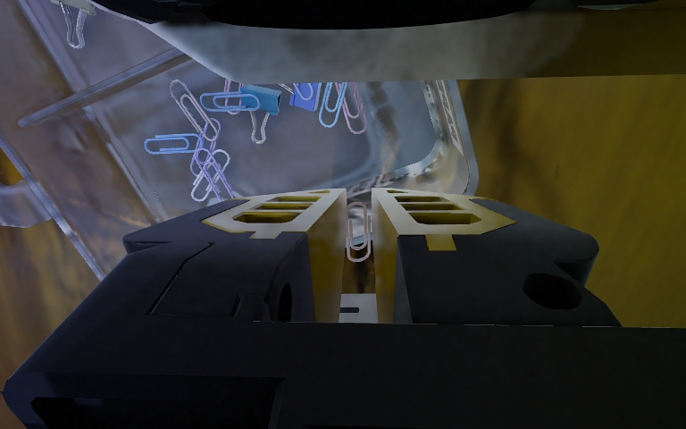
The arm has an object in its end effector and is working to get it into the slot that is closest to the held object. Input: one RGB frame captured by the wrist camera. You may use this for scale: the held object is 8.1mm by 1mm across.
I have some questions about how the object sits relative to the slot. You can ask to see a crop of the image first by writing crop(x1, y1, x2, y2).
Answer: crop(300, 170, 470, 340)
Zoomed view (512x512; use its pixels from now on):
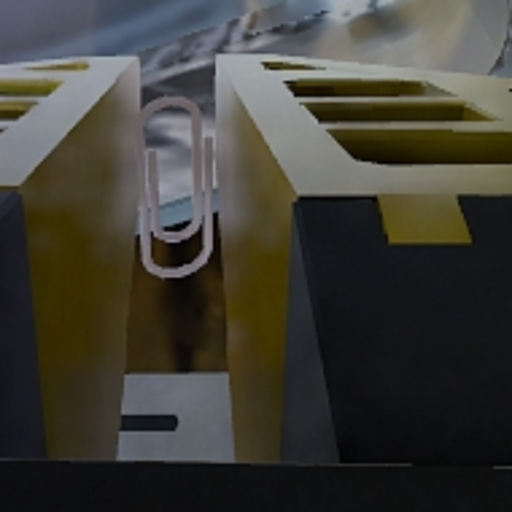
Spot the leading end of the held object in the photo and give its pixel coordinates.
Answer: (178, 275)
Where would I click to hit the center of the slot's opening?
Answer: (140, 422)
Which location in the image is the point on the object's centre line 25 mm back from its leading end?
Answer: (173, 123)
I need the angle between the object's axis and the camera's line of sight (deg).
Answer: 36°
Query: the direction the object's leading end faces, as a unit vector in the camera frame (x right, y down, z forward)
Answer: [0.05, 0.69, 0.72]
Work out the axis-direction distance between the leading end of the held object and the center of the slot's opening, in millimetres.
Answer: 17.0 mm
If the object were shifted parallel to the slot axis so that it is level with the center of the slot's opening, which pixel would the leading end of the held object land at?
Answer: (191, 359)
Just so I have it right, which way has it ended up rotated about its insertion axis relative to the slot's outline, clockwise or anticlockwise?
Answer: Anticlockwise
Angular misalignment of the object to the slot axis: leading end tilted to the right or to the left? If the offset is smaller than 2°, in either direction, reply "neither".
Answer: left
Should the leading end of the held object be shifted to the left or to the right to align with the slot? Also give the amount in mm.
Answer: left, 7.6 mm
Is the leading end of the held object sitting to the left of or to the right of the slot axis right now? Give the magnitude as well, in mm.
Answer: right, 7.6 mm
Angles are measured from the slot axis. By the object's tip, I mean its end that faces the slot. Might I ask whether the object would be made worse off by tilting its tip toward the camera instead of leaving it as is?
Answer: No
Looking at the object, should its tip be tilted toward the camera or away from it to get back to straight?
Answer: toward
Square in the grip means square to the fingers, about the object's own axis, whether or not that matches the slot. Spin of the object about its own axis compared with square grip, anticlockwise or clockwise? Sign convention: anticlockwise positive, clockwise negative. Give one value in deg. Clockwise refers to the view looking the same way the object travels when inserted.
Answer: 14
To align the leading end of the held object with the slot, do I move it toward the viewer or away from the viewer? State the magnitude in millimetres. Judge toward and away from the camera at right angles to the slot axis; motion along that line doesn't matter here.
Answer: toward, 7.3 mm
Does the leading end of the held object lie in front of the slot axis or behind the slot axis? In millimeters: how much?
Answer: behind, 7.3 mm
